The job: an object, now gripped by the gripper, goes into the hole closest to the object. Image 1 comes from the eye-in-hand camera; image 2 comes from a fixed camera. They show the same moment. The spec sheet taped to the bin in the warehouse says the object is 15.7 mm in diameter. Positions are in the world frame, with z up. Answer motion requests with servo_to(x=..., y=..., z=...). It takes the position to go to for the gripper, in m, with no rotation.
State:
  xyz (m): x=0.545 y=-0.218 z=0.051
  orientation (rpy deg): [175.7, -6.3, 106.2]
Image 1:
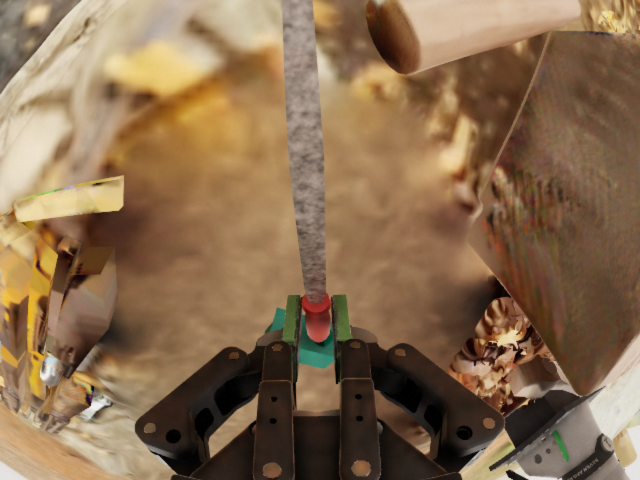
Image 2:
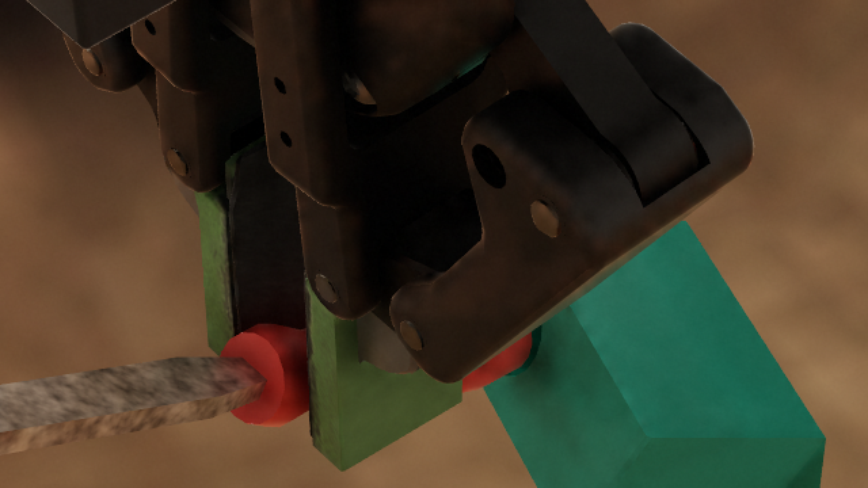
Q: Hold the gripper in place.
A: servo_to(x=0.545, y=-0.218, z=0.051)
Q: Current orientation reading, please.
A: [175.7, -6.3, 106.2]
